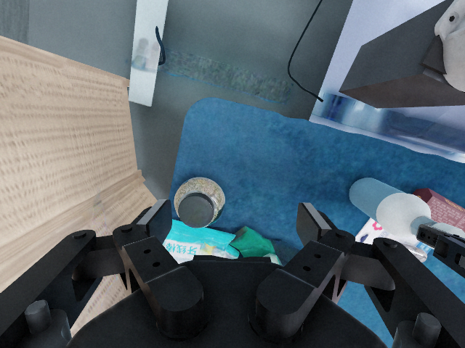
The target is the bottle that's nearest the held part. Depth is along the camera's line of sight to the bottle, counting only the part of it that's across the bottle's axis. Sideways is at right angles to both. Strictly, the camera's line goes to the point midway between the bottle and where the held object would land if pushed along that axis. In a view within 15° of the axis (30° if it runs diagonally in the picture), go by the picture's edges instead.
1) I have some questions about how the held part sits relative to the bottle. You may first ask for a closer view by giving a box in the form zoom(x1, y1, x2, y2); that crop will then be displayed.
zoom(365, 180, 465, 280)
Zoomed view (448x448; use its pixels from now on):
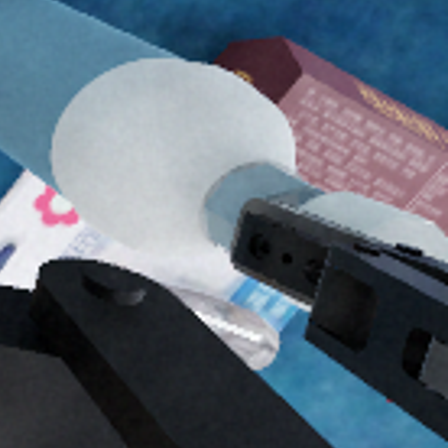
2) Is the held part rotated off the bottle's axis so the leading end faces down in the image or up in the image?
down
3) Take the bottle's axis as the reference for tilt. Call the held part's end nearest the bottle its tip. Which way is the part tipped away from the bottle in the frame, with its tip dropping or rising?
dropping
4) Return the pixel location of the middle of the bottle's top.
(291, 232)
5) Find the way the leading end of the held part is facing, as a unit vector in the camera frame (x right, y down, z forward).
[-0.06, -0.16, 0.98]
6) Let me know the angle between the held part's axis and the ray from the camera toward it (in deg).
51 deg
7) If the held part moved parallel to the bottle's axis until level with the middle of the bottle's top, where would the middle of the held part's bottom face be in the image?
(299, 233)
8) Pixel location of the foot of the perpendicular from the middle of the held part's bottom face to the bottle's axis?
(322, 251)
